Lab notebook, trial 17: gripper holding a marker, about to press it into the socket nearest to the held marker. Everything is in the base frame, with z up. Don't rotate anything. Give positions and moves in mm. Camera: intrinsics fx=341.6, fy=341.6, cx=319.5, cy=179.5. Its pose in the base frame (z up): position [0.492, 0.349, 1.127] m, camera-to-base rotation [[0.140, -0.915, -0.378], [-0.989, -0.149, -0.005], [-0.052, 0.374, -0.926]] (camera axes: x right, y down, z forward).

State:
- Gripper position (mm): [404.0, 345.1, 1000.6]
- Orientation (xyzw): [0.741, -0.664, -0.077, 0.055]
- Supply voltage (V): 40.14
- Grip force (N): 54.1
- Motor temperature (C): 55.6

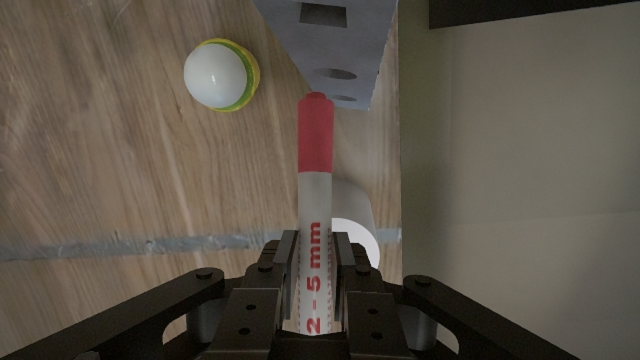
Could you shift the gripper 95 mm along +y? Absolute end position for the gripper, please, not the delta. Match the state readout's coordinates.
[404.0, 440.1, 1000.6]

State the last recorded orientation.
[0.741, -0.664, -0.077, 0.055]
